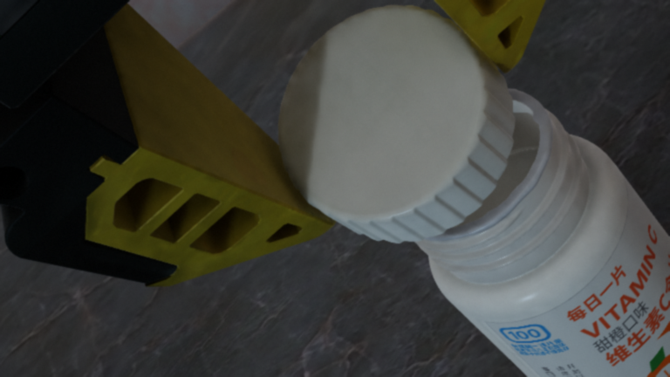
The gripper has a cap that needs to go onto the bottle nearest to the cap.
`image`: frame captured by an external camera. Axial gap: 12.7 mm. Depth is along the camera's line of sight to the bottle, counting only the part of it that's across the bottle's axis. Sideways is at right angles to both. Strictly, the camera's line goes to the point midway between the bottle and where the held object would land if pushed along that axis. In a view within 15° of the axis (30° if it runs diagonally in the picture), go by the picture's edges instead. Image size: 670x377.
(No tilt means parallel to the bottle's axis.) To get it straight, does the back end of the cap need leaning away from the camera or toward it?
Away from the camera
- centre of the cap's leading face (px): (409, 135)
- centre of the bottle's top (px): (467, 160)
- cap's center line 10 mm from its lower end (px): (387, 118)
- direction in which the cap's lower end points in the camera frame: [0.45, 0.27, 0.85]
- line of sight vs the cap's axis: 30°
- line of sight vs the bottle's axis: 51°
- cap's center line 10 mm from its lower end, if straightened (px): (379, 103)
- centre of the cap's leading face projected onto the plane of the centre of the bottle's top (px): (445, 174)
